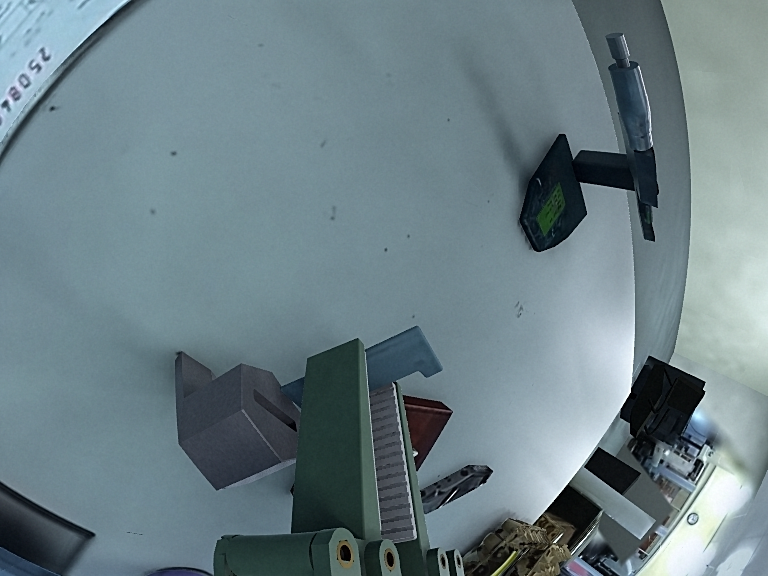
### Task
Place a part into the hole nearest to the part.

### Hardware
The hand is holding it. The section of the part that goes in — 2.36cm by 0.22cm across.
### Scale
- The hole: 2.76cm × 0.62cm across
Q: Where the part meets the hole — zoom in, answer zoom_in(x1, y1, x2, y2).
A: zoom_in(190, 180, 510, 500)
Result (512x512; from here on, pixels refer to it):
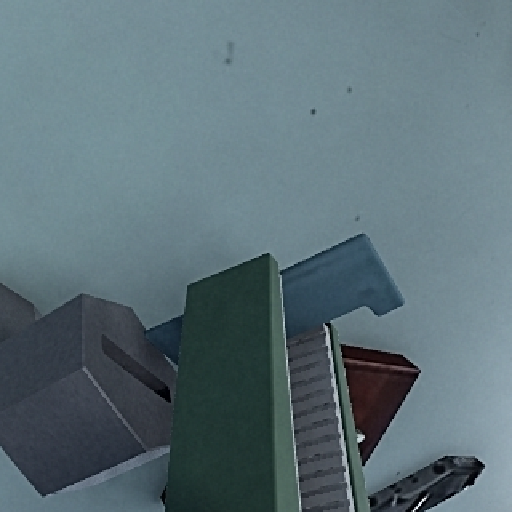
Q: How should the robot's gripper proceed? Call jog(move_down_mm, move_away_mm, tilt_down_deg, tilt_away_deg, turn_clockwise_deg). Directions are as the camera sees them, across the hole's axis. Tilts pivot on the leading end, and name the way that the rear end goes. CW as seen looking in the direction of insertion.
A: jog(-0.2, -19.0, -8, 7, -2)
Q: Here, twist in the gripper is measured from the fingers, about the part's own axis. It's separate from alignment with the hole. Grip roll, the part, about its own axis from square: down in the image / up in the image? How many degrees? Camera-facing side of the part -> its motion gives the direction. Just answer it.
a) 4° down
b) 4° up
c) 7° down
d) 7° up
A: b
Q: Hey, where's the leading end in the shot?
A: (167, 355)
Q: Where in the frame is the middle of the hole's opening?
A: (137, 370)
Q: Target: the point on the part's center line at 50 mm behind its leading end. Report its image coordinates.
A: (332, 292)
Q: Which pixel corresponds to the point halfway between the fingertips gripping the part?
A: (267, 320)
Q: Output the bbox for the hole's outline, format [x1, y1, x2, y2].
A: [101, 332, 171, 404]
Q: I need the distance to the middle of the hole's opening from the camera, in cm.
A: 14.1 cm
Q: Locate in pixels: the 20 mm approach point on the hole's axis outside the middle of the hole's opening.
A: (204, 334)
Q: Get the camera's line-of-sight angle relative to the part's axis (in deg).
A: 61°
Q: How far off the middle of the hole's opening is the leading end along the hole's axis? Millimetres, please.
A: 1.3 mm
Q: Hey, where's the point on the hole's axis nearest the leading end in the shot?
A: (141, 368)
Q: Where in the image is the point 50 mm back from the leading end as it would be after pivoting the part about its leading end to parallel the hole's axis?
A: (322, 267)
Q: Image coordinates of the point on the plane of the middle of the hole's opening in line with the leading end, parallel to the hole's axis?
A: (163, 357)
